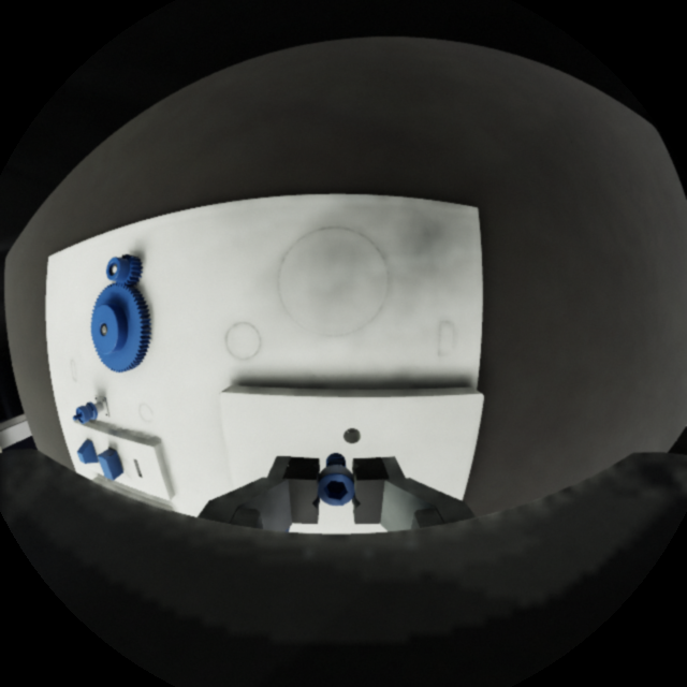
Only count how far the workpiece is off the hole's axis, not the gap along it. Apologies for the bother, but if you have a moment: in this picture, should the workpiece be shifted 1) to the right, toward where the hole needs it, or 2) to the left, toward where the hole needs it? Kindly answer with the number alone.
1
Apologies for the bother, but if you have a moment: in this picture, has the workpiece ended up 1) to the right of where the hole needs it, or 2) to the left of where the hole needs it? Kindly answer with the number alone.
2
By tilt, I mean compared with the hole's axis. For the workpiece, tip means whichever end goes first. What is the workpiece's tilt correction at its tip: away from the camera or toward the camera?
The tip needs 12° toward the camera.
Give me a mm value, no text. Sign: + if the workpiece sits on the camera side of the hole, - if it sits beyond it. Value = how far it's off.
4
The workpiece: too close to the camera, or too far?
Too close
